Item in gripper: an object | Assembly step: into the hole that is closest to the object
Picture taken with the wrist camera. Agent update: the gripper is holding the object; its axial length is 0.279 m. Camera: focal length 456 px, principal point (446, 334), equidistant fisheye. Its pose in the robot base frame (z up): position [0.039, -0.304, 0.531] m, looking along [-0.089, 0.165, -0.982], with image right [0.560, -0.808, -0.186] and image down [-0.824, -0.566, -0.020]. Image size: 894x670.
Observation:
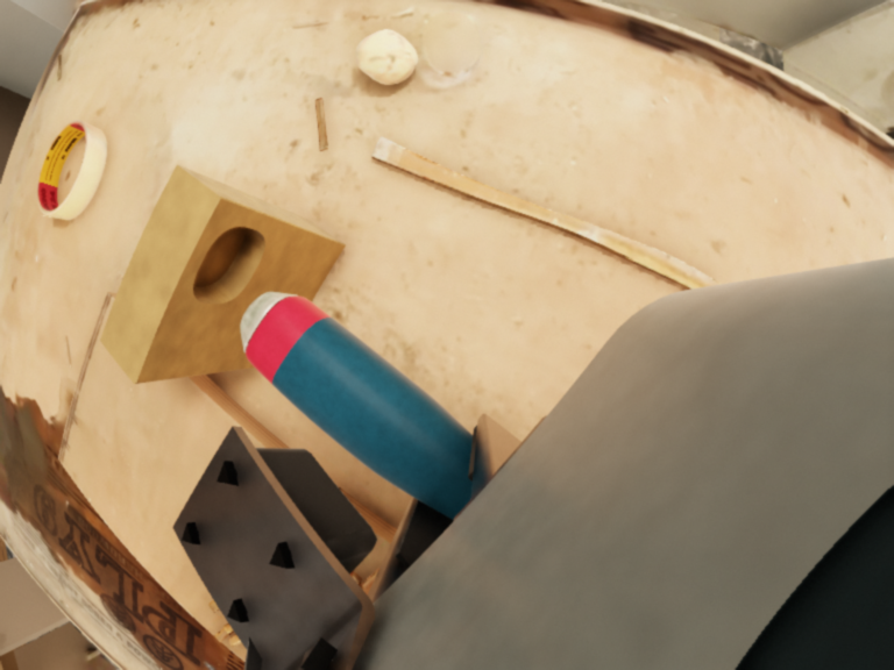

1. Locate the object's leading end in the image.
(255, 309)

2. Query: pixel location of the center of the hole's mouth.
(230, 266)

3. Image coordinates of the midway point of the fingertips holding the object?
(477, 480)

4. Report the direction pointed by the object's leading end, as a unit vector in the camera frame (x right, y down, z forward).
[-0.78, -0.62, 0.02]

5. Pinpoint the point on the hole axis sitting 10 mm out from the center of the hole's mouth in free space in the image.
(246, 280)

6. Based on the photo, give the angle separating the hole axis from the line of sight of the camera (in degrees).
54

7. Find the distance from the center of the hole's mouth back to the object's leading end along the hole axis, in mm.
21

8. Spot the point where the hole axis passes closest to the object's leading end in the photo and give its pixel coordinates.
(264, 294)

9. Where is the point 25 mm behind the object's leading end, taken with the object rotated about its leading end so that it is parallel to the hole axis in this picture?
(302, 348)

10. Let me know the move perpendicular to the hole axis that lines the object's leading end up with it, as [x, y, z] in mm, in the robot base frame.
[6.4, 0.0, -0.2]

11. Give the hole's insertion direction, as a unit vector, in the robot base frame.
[0.00, 1.00, 0.00]

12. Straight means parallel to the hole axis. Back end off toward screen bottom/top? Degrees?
Toward screen bottom, 2°

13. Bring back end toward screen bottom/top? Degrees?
Toward screen top, 2°

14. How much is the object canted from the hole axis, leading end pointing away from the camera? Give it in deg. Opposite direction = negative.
-9

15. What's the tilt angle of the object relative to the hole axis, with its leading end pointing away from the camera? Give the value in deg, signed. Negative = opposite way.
-9

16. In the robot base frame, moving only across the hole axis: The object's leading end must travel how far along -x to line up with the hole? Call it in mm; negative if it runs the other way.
-6

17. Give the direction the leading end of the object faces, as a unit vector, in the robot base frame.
[0.08, 0.99, 0.14]

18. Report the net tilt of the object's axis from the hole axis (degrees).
9
